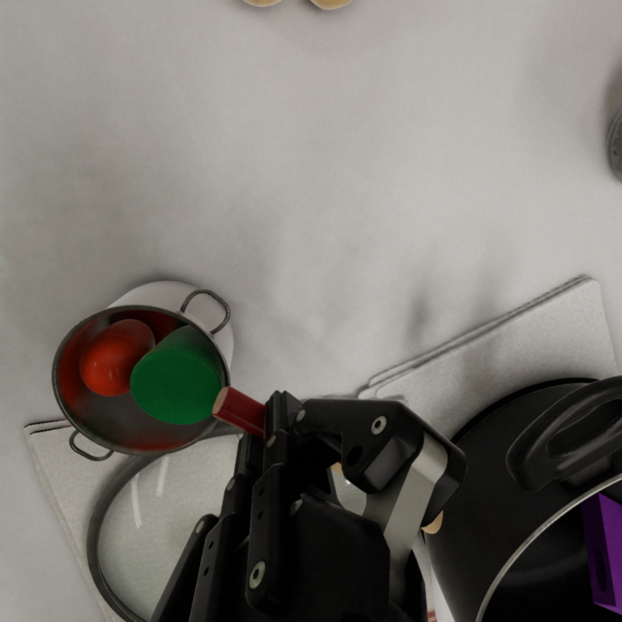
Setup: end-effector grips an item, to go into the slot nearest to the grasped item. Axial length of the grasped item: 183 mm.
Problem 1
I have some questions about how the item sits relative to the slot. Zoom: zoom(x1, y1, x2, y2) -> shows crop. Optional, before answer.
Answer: zoom(392, 392, 622, 622)
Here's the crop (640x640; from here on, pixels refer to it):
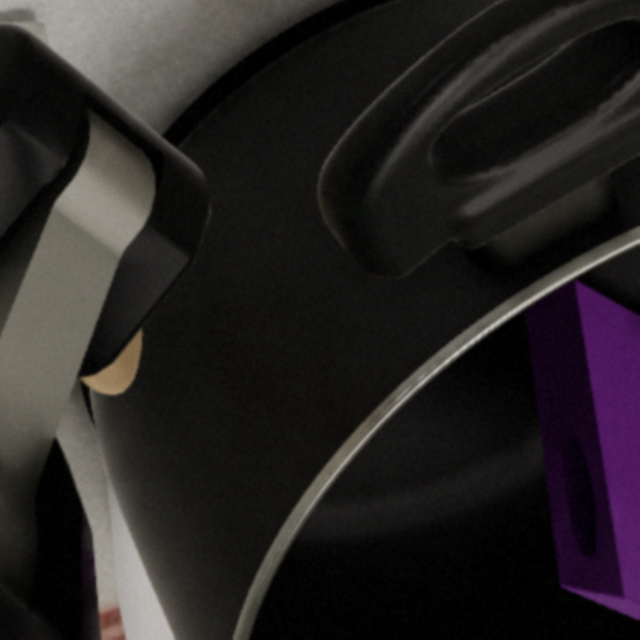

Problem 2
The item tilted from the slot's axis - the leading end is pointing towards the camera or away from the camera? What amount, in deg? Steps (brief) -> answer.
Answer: Leading end at (137, 339)
10 mm back along its center line: (114, 327)
If it were straight, that would be at (106, 325)
The difference has a component of 7.0 px towards the camera
At about 3.13 px/mm, that's 7.0 / 3.13 = 2.2 mm
Its tail end leans asin(2.2 / 10) = 13° that way, so its leading end points away from the camera
Final answer: Away, 13°

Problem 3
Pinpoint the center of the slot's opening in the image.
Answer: (579, 492)

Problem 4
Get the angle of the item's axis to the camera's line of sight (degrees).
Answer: 33°

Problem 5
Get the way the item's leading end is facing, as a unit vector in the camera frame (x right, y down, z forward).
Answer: [0.71, 0.53, 0.45]

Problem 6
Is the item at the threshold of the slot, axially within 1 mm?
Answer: No

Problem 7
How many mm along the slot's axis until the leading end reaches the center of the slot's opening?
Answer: 168.2 mm

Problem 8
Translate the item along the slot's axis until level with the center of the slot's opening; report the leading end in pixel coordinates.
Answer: (571, 536)

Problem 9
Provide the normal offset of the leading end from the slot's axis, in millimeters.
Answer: 11.8 mm
